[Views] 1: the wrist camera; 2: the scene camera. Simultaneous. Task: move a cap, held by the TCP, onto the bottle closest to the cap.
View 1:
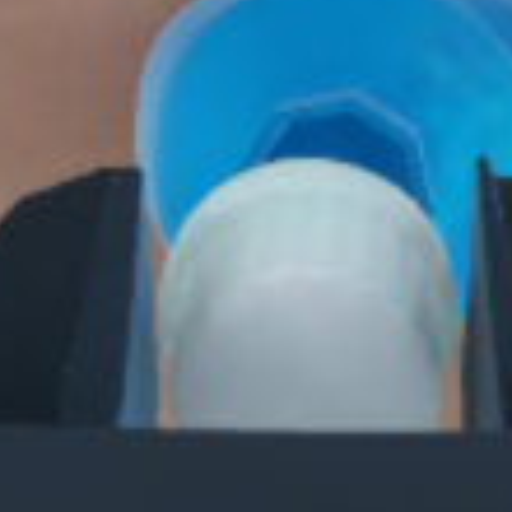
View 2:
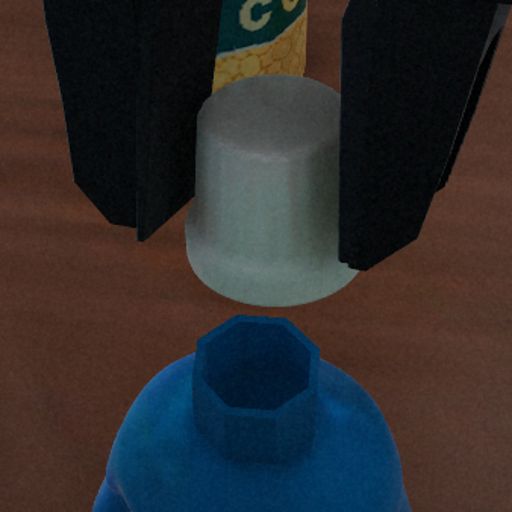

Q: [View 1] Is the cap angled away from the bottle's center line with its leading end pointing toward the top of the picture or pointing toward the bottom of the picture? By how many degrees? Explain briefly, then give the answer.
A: Leading end at [308, 296]
20 mm back along its center line: [305, 379]
If it were straight, that would be at [289, 349]
The difference has a component of 30.8 px toward the bottom of the picture
At about 12.62 px/mm, that's 30.8 / 12.62 = 2.4 mm
Its rear end leans asin(2.4 / 20) = 7° that way, so its leading end points toward the top of the picture
Final answer: 7° up
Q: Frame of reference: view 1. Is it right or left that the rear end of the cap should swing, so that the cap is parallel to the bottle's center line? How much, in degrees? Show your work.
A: Leading end at [308, 296]
20 mm back along its center line: [305, 379]
If it were straight, that would be at [289, 349]
The difference has a component of 15.8 px right
At about 13.04 px/mm, that's 15.8 / 13.04 = 1.2 mm
Its rear end leans asin(1.2 / 20) = 3° that way, so its leading end points left
Final answer: 3° left
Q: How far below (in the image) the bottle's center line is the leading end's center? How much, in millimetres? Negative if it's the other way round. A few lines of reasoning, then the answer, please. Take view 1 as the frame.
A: Leading end at [308, 296], bottle at [332, 196]
Gap along the axis ≈ 20.1 mm
Pushed straight on, it lands at [322, 256]
Its miss has a component of 59.7 px toward the bottom of the picture
Scale that way ≈ 9.69 px/mm
Offset = 59.7 / 9.69 = 6.2 mm
Final answer: 6.2
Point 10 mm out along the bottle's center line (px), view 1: [326, 211]
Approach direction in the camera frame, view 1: [0.02, -0.08, 1.00]
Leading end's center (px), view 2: [276, 249]
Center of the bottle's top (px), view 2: [256, 364]
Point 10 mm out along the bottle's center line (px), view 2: [256, 323]
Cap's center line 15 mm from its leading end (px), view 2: [274, 165]
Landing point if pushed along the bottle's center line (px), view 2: [274, 335]
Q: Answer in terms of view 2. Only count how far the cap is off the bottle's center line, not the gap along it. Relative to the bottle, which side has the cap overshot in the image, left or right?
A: Right
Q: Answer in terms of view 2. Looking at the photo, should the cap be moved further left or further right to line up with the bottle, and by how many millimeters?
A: Further left, 2.8 mm
